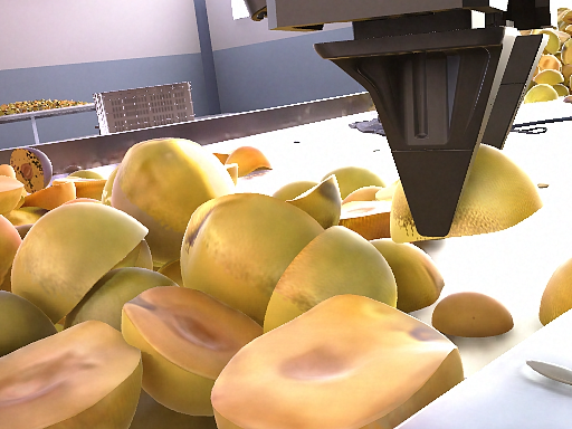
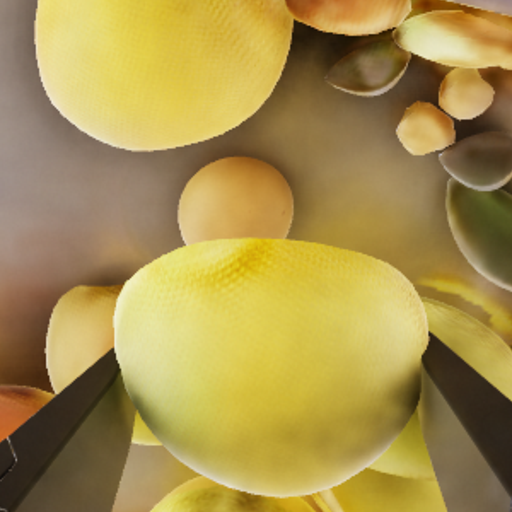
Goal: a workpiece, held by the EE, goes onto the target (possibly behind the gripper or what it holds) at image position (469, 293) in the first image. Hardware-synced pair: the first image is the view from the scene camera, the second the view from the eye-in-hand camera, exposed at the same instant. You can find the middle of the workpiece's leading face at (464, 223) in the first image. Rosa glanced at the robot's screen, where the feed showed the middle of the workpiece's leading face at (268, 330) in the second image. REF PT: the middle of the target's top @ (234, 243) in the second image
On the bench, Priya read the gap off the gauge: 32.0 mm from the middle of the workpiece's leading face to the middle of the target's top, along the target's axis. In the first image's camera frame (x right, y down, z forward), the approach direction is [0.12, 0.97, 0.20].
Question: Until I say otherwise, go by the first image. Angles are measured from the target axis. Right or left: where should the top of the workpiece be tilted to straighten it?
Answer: right
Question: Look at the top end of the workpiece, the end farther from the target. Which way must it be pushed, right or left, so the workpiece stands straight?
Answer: Right
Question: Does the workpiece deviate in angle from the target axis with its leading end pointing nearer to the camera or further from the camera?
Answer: nearer
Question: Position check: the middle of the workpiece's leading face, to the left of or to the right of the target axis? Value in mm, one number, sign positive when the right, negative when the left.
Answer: 0.4
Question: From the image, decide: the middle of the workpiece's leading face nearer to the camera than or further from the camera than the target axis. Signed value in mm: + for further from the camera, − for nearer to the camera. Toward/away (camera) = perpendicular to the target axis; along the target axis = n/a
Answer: -8.3
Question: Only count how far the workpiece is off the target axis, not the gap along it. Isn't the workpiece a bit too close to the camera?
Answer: Yes
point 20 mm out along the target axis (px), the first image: (465, 246)
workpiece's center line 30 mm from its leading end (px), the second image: (269, 470)
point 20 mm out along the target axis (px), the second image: (232, 300)
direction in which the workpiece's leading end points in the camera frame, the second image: [0.01, -0.61, 0.79]
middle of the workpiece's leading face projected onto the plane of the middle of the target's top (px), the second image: (266, 234)
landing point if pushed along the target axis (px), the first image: (470, 299)
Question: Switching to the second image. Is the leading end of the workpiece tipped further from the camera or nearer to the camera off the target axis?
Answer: nearer
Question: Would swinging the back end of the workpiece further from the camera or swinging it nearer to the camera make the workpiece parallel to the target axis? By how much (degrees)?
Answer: nearer, 7 deg
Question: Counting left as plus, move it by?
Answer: 7.8 mm
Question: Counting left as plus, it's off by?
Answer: -7.8 mm
